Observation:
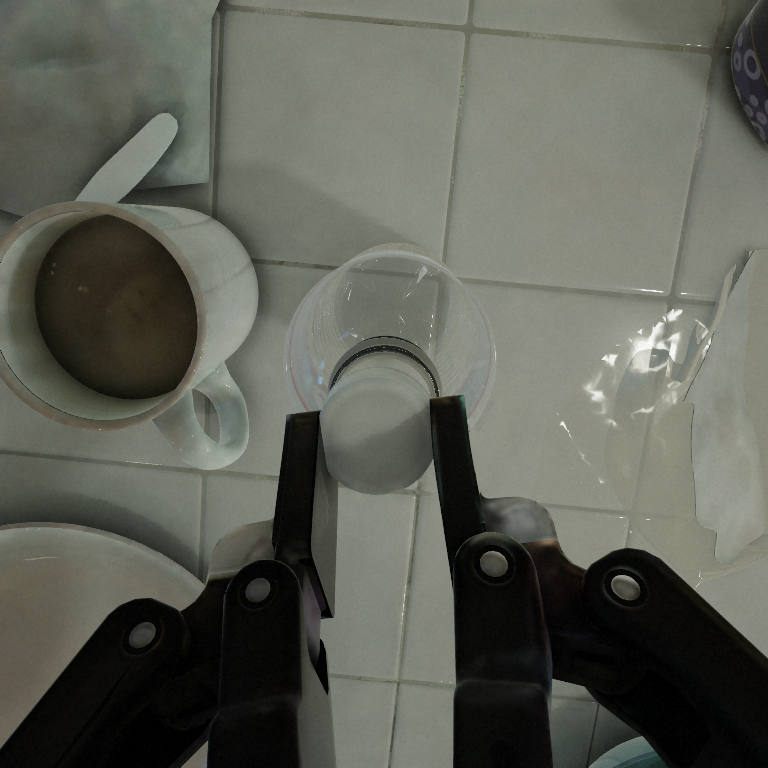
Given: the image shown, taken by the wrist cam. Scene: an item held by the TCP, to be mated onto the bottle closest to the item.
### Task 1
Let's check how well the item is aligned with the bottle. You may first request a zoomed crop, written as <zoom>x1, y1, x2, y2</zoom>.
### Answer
<zoom>280, 310, 500, 530</zoom>
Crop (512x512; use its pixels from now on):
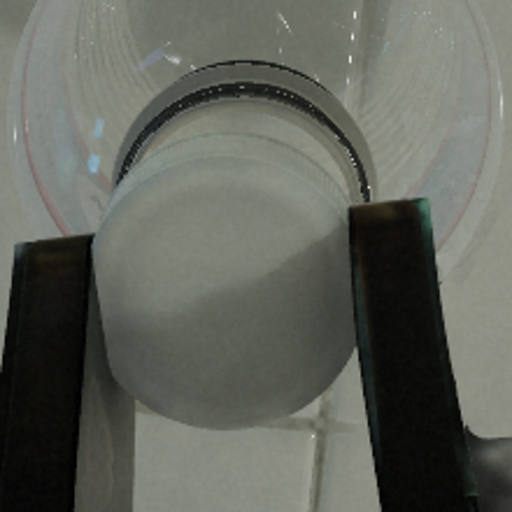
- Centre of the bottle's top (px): [240, 222]
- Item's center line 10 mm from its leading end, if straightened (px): [225, 293]
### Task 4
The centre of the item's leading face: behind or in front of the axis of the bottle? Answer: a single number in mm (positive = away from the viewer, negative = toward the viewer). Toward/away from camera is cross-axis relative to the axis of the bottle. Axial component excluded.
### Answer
+3
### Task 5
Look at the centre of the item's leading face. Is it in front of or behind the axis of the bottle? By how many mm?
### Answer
Behind, 3 mm
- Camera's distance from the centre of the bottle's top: 16.3 cm
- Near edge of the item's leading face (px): [248, 130]
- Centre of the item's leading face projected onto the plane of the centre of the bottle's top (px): [231, 251]
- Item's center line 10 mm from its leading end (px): [225, 290]
